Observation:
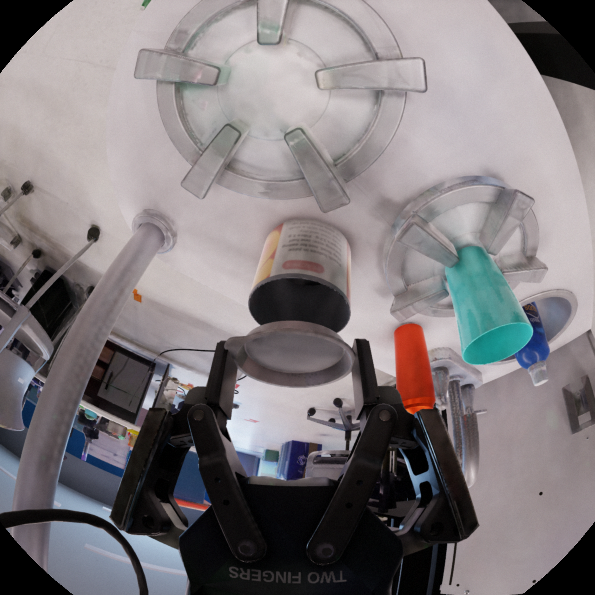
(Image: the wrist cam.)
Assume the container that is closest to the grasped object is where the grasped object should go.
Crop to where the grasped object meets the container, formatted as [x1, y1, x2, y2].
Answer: [200, 240, 370, 410]
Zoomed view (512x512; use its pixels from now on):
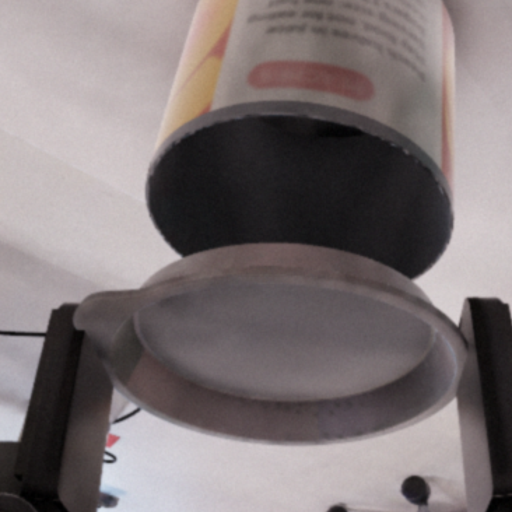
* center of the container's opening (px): (297, 222)
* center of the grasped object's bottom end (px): (283, 333)
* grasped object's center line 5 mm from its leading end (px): (282, 357)
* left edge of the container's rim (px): (148, 200)
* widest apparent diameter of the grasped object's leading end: 313 px
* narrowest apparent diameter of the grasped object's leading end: 157 px
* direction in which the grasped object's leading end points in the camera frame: [0.04, -0.75, 0.66]
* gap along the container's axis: 0.025 m
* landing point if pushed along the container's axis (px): (299, 222)
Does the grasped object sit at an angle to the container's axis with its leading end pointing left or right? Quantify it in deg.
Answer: left, 5°
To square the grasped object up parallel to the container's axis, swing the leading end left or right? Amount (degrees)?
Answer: right, 5°
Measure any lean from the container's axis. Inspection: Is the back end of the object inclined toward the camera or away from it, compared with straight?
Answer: The back end is inclined 2° toward the camera.
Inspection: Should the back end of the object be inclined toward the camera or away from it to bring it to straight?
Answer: The back end should be inclined 2° away from the camera.
